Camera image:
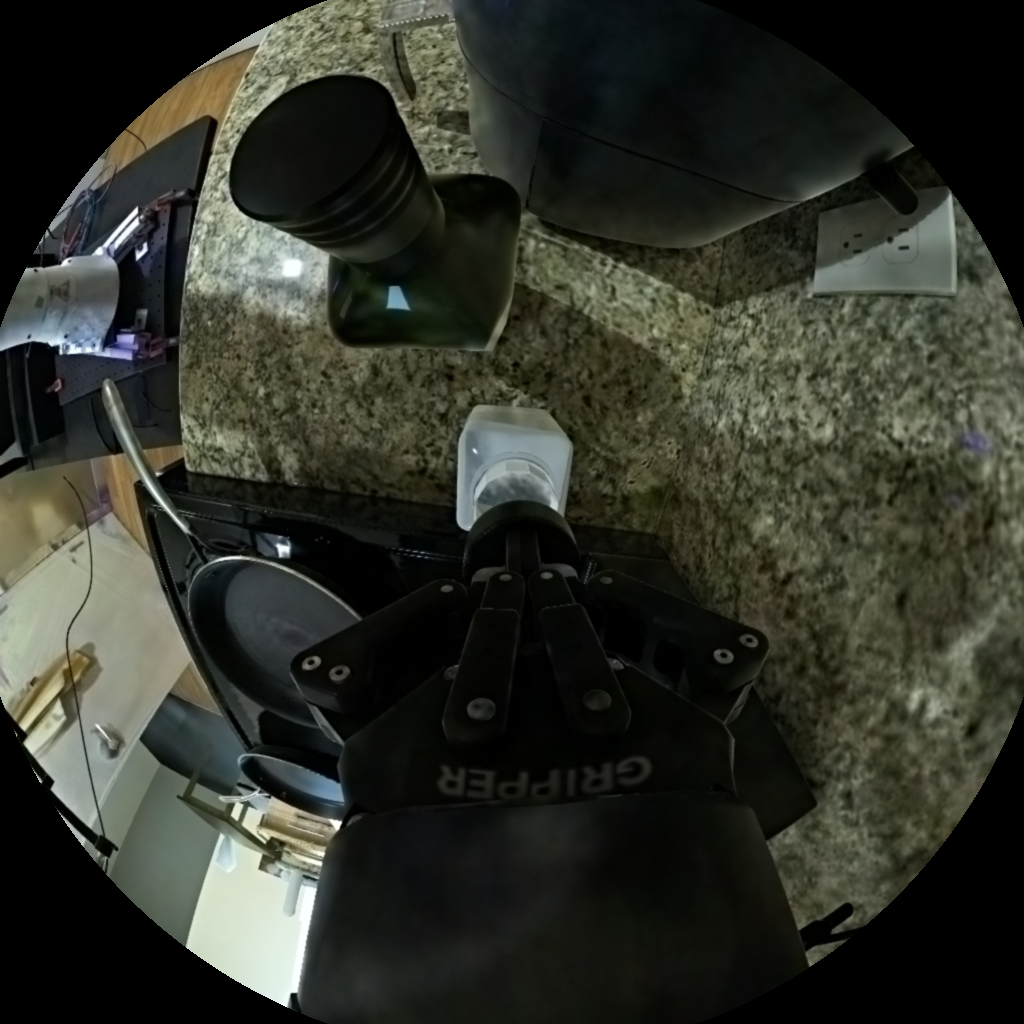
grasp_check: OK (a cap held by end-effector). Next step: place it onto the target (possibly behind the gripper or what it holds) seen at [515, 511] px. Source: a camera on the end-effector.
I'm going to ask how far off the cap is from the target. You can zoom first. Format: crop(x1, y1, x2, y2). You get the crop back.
crop(390, 420, 600, 630)
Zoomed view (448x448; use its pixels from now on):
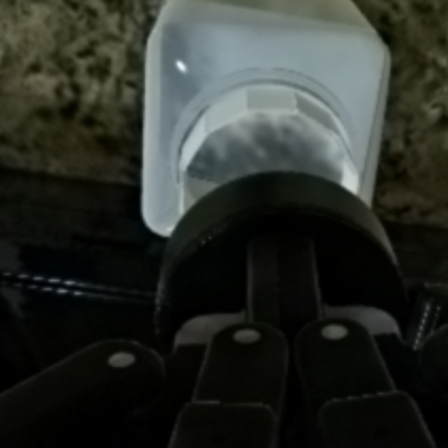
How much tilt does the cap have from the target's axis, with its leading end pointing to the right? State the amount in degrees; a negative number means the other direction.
-0.9
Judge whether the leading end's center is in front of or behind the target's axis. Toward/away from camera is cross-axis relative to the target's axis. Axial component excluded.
behind
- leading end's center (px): (277,277)
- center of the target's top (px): (268,194)
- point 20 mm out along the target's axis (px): (271,228)
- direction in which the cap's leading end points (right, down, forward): [-0.05, -0.42, 0.91]
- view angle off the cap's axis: 31.0°
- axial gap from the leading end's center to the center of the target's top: 31.0 mm
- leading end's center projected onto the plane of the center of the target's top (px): (271,219)
